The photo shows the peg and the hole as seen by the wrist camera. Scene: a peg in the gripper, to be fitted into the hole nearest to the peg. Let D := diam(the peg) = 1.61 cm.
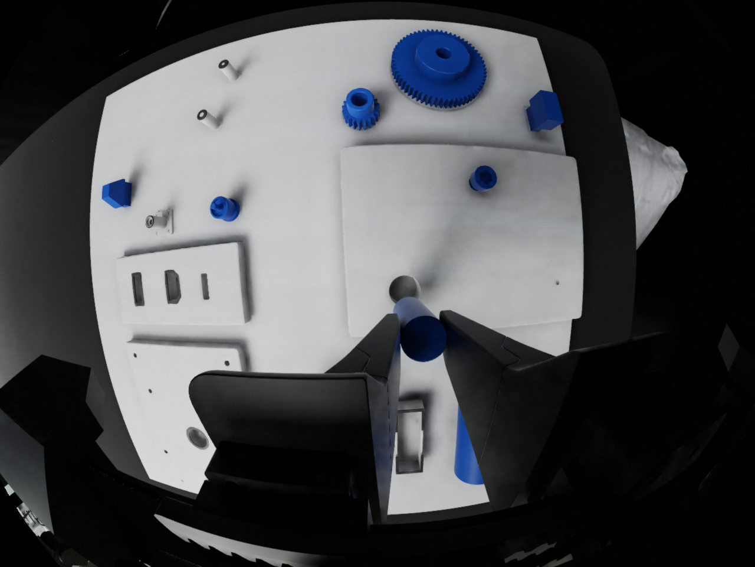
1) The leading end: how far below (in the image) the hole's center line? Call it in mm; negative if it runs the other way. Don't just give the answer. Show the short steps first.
Leading end at [409, 312], hole at [404, 290]
Gap along the axis ≈ 13.5 mm
Pushed straight in, it lands at [406, 307]
Its miss has a component of 16.7 px toward the bottom of the picture
Scale that way ≈ 1.83 px/mm
Offset = 16.7 / 1.83 = 9.1 mm
=> 9.1
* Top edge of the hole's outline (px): [405, 275]
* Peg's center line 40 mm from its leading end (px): [420, 332]
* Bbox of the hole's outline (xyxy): [389, 275, 420, 306]
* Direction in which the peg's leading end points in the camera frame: [0.00, -0.08, 1.00]
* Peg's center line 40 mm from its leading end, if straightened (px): [421, 335]
